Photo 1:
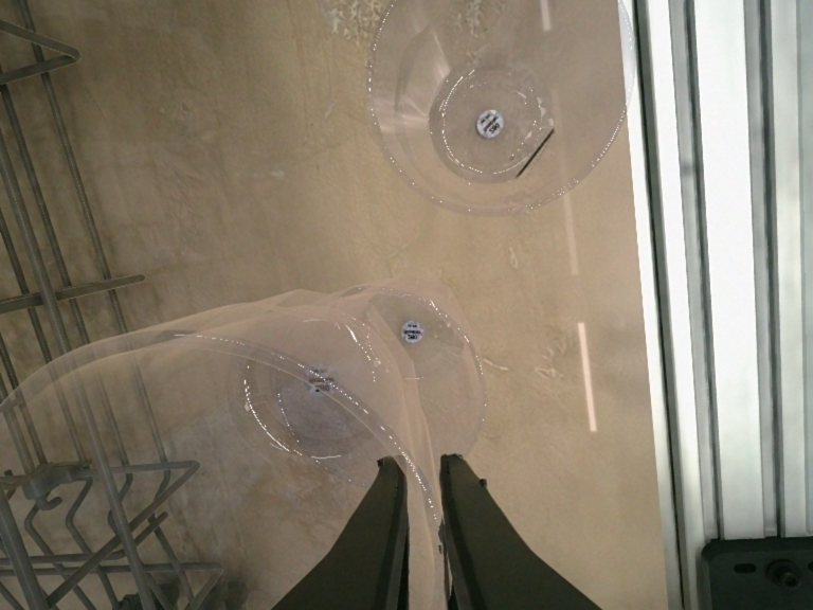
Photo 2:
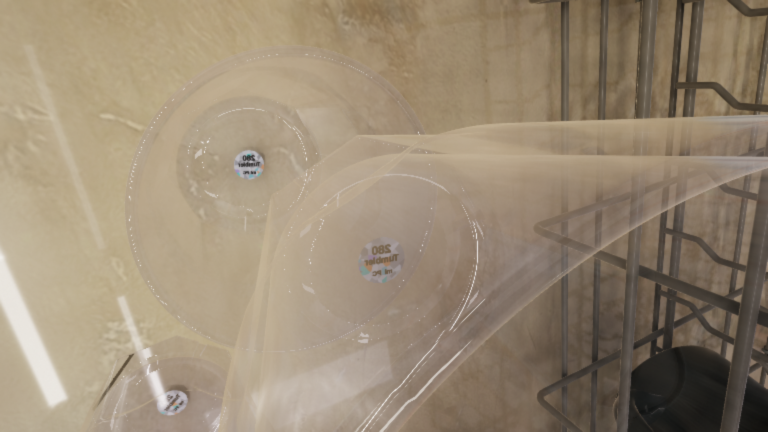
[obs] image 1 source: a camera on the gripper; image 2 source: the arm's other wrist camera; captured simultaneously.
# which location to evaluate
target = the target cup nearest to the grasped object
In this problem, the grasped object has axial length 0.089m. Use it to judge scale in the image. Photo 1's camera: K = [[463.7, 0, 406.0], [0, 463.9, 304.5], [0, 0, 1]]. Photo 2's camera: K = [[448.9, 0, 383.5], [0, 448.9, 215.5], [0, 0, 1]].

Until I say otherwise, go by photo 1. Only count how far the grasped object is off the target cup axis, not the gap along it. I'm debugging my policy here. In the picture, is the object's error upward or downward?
Upward
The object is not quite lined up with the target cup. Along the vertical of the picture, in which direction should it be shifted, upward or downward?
Downward
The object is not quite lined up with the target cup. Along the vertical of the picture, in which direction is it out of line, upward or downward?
Upward
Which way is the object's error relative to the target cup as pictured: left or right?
Left
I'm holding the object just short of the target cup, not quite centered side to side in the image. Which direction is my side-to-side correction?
Rightward.
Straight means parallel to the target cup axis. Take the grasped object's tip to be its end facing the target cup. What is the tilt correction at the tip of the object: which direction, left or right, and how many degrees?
Right, 6.7°
